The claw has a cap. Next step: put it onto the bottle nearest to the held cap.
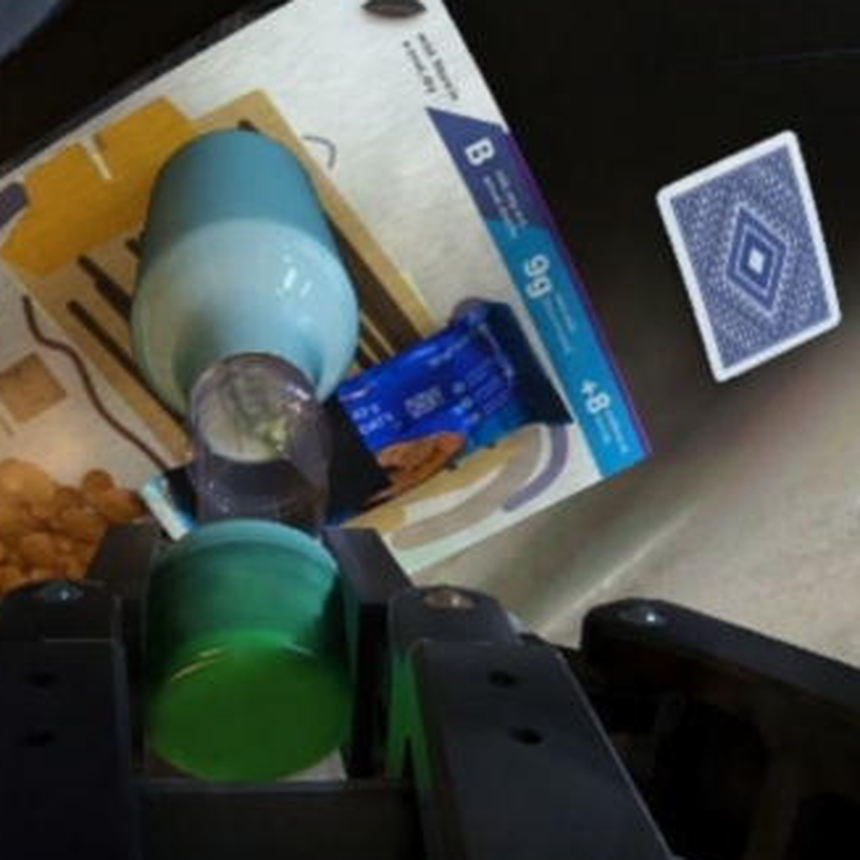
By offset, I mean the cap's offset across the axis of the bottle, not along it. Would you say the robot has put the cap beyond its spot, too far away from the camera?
No
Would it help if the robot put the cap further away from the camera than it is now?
Yes
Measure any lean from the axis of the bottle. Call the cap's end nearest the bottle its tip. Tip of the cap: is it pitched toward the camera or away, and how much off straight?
Toward, 3°
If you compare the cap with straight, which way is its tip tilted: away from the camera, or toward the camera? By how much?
Toward the camera, 3 degrees
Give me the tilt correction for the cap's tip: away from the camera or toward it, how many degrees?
Away from the camera, 3°
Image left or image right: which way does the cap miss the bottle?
Image left
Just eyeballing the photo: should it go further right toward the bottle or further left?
It should go further right.
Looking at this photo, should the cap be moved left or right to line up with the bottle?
It should be moved right.
